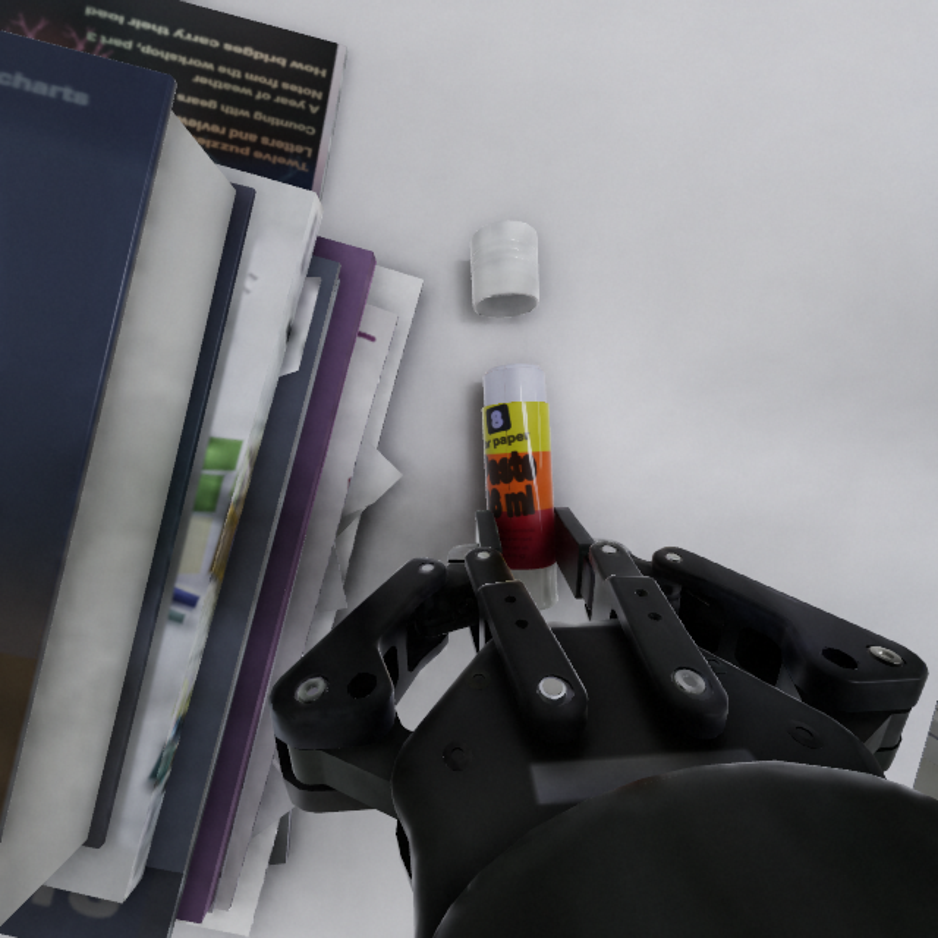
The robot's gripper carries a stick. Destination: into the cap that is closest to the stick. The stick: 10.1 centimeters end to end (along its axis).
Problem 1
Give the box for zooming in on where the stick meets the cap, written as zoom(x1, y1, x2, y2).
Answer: zoom(310, 220, 740, 650)
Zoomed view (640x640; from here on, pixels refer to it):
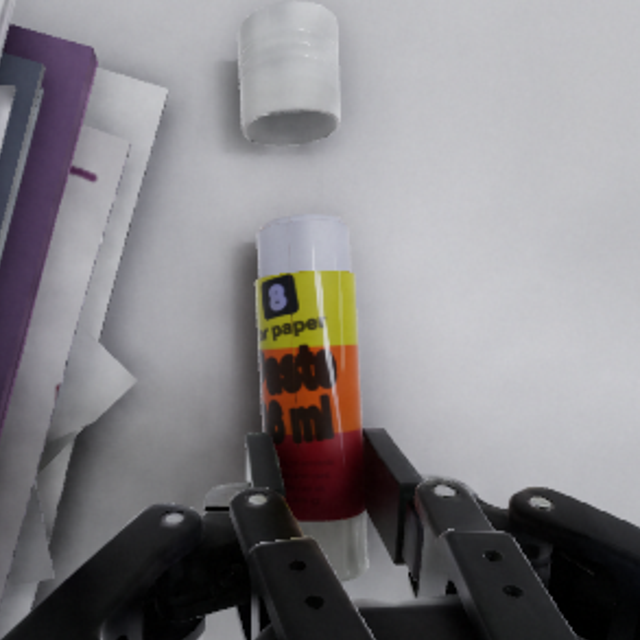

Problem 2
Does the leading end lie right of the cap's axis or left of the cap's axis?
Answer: Right

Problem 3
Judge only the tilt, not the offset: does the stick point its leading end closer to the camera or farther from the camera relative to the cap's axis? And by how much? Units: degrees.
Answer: 0 deg

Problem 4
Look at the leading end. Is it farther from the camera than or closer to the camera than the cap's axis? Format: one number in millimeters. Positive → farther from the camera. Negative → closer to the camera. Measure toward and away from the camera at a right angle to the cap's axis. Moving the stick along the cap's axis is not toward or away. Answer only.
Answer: -2

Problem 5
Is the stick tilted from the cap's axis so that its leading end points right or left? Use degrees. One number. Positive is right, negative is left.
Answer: -1
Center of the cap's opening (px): [290, 129]
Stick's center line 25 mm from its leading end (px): [306, 308]

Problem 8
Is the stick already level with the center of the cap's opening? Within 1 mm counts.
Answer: No
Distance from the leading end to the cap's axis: 3 mm
